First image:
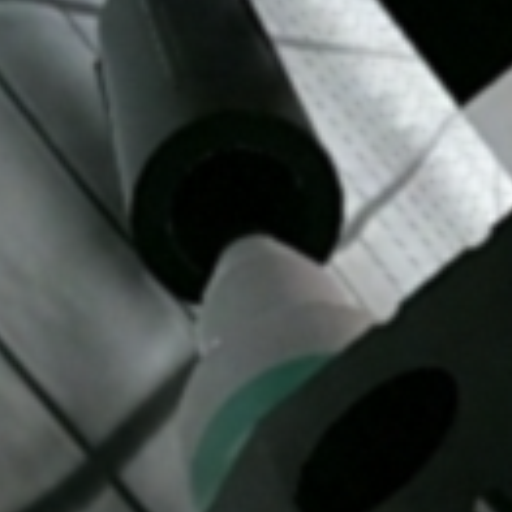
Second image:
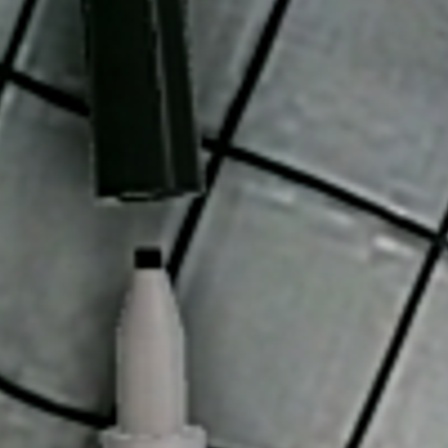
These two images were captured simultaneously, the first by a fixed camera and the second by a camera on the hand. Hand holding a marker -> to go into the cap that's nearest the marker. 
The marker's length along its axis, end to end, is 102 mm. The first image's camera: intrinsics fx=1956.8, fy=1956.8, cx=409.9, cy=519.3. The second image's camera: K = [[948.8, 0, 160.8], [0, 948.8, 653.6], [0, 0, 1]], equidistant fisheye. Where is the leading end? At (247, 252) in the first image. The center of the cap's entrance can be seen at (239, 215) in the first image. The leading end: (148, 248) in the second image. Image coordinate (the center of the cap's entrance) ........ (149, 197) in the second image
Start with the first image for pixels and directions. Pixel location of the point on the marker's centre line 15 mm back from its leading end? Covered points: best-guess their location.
(278, 338)

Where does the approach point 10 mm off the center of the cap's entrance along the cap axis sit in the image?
(260, 273)

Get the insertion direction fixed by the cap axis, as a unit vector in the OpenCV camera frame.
[-0.22, -0.53, 0.82]

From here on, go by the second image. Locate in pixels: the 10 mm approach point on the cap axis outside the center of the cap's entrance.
(155, 264)

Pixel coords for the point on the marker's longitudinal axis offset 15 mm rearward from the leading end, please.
(150, 349)

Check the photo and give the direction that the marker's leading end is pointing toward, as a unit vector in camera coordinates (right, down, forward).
[-0.02, -0.93, -0.37]

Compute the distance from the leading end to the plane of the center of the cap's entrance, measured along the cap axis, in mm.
7.6

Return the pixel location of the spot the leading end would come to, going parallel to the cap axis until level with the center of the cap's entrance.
(144, 198)

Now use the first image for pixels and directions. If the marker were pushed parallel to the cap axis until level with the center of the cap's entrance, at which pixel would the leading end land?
(232, 209)

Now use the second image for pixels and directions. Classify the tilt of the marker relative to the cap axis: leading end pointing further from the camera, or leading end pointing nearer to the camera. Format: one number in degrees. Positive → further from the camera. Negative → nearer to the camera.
1

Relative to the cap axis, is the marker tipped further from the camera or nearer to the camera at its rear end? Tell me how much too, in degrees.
1° nearer

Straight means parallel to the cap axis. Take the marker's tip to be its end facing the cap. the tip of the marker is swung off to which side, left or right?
right
